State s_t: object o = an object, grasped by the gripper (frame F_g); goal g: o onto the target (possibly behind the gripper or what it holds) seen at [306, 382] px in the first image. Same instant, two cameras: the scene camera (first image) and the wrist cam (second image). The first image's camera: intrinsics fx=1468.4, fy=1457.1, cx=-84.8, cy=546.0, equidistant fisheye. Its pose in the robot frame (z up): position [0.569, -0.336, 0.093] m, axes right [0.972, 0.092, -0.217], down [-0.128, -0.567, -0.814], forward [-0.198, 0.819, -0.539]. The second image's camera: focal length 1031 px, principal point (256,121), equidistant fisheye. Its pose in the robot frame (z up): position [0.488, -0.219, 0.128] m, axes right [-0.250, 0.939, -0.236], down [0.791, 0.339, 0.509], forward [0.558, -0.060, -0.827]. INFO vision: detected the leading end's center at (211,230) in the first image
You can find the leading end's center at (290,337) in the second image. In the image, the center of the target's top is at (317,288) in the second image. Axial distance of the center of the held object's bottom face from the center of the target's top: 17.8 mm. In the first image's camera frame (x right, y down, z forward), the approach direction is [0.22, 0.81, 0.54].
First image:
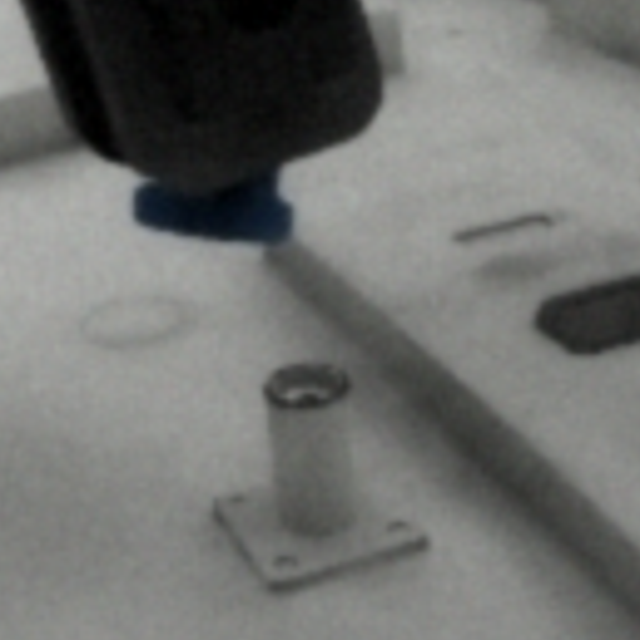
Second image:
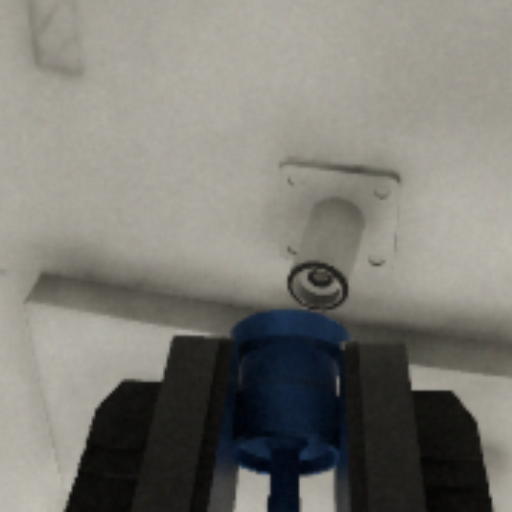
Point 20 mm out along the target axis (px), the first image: (285,189)
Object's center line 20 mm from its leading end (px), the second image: (282,499)
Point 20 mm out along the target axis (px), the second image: (284,394)
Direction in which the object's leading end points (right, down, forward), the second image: [0.05, -0.76, 0.64]
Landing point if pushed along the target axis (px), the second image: (318,244)
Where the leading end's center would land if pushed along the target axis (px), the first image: (234,402)
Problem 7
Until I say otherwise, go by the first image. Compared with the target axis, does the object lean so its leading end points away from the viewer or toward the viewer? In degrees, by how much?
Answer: Toward, 16 degrees
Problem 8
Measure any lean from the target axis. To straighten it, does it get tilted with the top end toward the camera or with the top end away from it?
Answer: Top toward
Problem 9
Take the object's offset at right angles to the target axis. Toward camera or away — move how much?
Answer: 2.4 mm away from the camera.
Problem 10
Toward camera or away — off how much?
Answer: 2.4 mm toward the camera.
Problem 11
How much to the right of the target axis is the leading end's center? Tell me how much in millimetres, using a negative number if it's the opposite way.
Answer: -7.1
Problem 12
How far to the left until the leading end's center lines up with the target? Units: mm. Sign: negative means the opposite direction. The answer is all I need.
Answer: -7.1
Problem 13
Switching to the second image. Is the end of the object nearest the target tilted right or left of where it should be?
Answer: left
